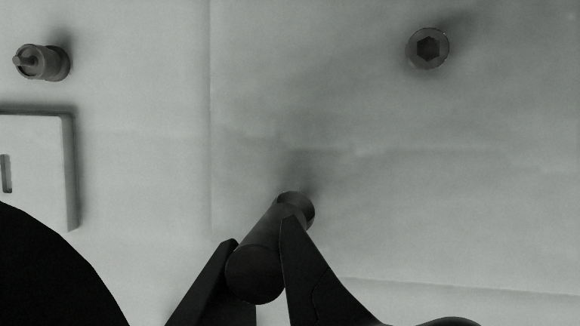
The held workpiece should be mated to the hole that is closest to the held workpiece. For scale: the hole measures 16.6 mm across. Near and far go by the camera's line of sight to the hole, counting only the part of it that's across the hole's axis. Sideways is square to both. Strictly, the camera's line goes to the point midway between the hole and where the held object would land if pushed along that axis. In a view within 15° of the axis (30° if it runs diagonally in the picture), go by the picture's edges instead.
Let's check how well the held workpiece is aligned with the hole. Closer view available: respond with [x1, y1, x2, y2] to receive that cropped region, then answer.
[220, 166, 380, 326]
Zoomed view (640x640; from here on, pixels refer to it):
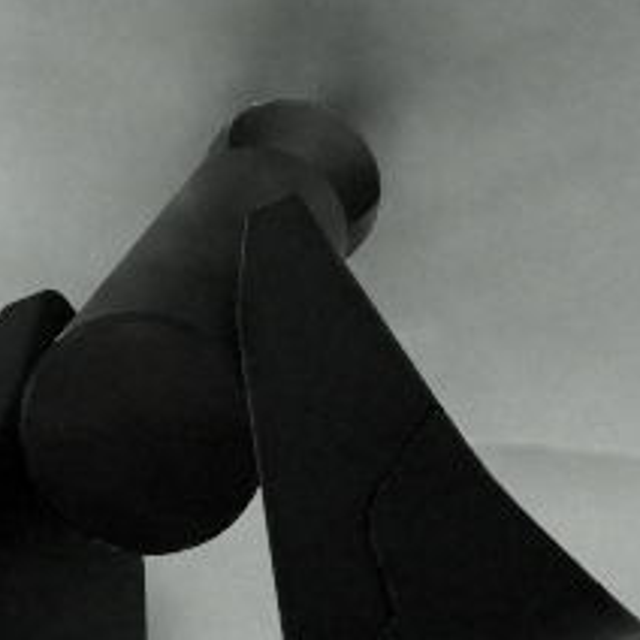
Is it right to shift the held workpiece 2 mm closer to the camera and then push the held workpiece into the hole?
Yes. It's already straight, so go ahead.
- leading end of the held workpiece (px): (259, 233)
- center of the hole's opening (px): (290, 187)
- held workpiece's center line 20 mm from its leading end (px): (220, 299)
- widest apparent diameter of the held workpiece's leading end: 180 px
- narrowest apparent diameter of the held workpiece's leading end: 171 px
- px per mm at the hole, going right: 10.7
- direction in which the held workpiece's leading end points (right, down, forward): [0.14, -0.13, 0.98]
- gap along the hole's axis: 9 mm
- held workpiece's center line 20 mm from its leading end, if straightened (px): (218, 305)
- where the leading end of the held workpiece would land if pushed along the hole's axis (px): (274, 205)
